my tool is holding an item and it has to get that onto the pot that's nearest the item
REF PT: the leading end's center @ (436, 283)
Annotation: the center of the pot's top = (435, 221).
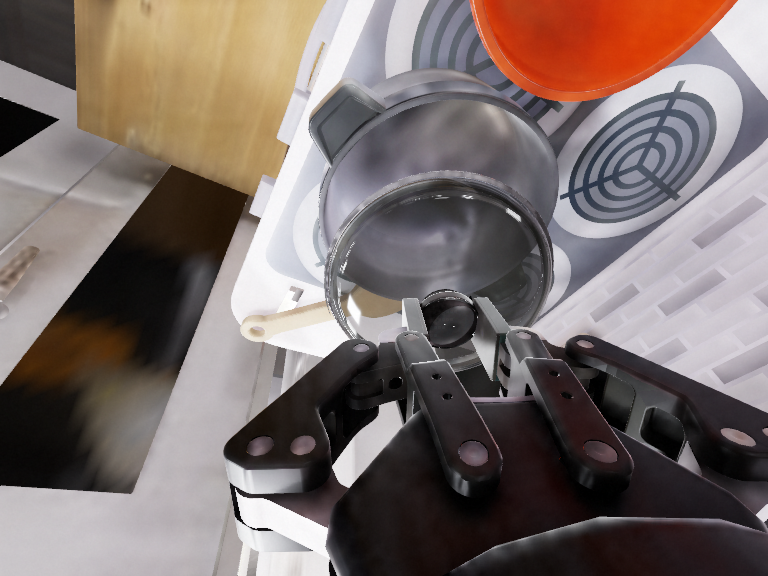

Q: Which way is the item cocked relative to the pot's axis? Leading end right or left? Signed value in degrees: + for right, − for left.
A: 0
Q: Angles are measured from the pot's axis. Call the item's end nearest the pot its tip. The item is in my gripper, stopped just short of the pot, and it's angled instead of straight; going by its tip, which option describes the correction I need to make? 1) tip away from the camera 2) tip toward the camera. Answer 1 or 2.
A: 2
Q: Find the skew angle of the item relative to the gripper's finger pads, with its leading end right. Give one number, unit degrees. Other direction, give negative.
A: 1
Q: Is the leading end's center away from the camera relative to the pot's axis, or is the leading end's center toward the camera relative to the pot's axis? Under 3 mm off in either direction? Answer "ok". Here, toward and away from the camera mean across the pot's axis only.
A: away
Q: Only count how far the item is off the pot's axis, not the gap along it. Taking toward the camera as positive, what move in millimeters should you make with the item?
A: 28.7 mm
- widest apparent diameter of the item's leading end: 229 px
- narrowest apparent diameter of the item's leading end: 192 px
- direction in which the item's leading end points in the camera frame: [-0.01, -0.54, 0.84]
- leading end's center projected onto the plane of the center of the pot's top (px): (431, 265)
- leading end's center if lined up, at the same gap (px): (440, 239)
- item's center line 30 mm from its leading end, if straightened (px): (448, 327)
